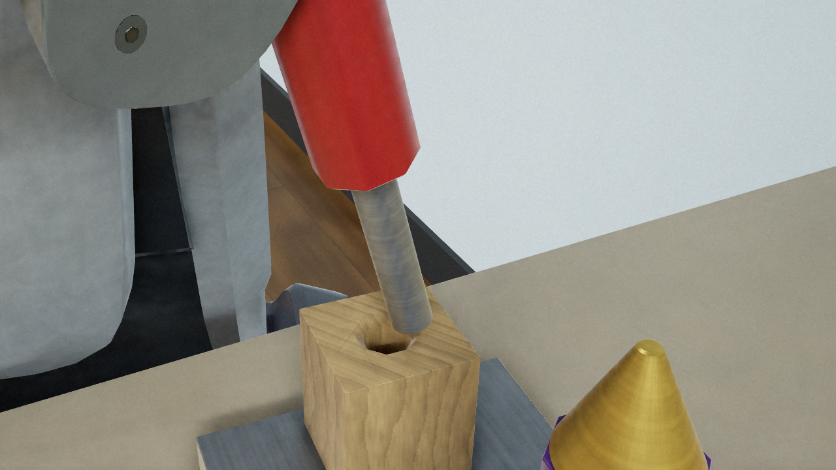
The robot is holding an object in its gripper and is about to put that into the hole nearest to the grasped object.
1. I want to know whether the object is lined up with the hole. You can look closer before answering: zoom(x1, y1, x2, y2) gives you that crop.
zoom(250, 120, 580, 450)
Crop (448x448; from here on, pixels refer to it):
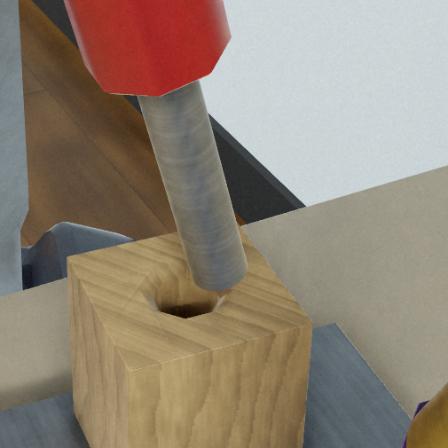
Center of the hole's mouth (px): (186, 288)
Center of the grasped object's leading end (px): (220, 273)
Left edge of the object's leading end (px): (192, 277)
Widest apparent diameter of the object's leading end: 57 px
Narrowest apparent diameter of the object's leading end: 39 px
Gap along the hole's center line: 8.3 mm
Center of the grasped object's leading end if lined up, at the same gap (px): (186, 245)
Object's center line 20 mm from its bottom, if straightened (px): (224, 160)
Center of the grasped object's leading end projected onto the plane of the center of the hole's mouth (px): (219, 316)
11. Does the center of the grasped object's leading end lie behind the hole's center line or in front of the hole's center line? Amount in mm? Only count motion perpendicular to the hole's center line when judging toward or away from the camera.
6.9 mm in front
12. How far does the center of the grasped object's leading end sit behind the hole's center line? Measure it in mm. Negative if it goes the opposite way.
-6.9
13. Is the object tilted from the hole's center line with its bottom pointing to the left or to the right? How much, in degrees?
13° right
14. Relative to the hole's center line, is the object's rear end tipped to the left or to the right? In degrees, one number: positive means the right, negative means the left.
-13
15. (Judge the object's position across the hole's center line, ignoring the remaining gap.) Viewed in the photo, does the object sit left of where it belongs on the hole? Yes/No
No
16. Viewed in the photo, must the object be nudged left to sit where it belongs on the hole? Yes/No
Yes
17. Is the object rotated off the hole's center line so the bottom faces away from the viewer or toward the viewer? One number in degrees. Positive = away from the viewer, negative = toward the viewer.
7
